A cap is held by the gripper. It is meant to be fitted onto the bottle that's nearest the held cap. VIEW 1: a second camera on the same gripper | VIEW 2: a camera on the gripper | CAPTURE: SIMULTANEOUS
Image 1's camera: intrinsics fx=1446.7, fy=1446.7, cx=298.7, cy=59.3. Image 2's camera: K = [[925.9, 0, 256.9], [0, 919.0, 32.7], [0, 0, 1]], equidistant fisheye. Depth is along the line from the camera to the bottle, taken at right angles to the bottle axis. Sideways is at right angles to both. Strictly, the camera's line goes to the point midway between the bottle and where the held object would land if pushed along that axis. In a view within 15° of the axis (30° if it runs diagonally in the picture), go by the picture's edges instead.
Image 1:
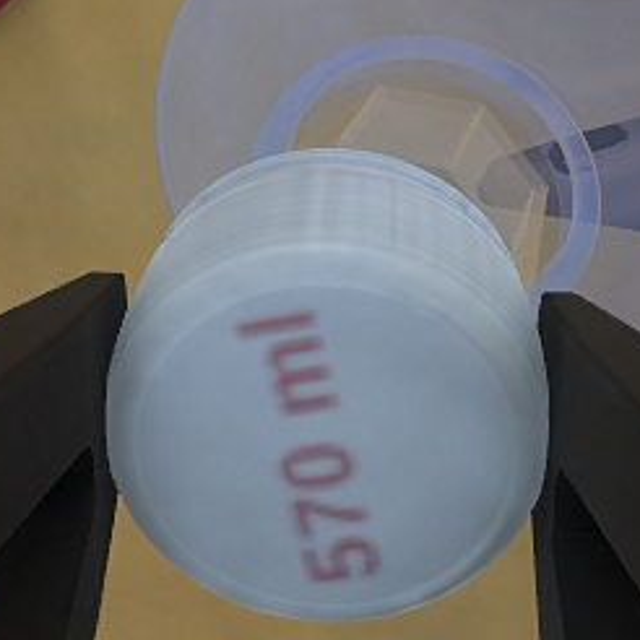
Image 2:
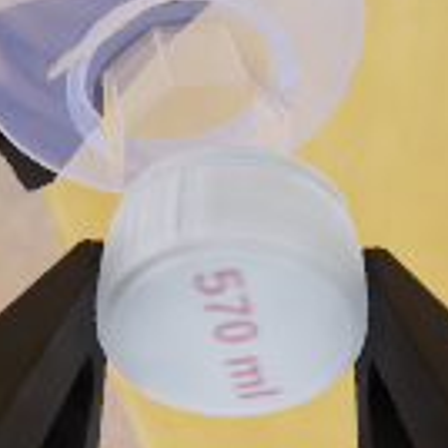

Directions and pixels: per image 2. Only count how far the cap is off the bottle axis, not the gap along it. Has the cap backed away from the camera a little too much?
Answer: Yes
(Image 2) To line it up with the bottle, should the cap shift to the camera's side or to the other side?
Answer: the camera's side
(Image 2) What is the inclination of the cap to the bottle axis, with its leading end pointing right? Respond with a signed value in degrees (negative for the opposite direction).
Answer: 12
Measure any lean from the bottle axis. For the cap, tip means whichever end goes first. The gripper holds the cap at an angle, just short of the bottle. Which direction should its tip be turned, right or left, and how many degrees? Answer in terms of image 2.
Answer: Left, 12 degrees
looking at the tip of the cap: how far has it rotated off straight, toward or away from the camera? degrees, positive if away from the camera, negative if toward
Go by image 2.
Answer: +5°
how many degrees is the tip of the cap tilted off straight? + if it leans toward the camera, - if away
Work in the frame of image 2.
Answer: -5°
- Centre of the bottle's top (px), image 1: (383, 271)
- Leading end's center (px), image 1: (333, 319)
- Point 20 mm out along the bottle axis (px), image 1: (326, 378)
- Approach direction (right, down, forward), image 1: [0.28, -0.30, 0.91]
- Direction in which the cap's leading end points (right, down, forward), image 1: [0.06, -0.35, 0.94]
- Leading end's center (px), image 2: (232, 238)
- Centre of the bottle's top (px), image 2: (204, 152)
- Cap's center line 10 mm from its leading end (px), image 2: (232, 289)
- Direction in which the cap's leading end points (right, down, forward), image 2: [-0.01, -0.48, 0.88]
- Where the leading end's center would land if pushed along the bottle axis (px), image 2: (209, 167)
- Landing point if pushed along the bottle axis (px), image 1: (377, 241)
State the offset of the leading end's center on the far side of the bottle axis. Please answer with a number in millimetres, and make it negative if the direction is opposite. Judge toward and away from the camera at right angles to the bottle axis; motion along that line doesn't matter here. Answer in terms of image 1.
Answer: -2.5
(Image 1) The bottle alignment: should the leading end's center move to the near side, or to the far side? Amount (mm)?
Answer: 2.5 mm to the far side
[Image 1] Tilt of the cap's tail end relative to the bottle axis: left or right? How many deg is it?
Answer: 13 deg right
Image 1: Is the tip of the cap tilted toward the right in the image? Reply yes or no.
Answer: no
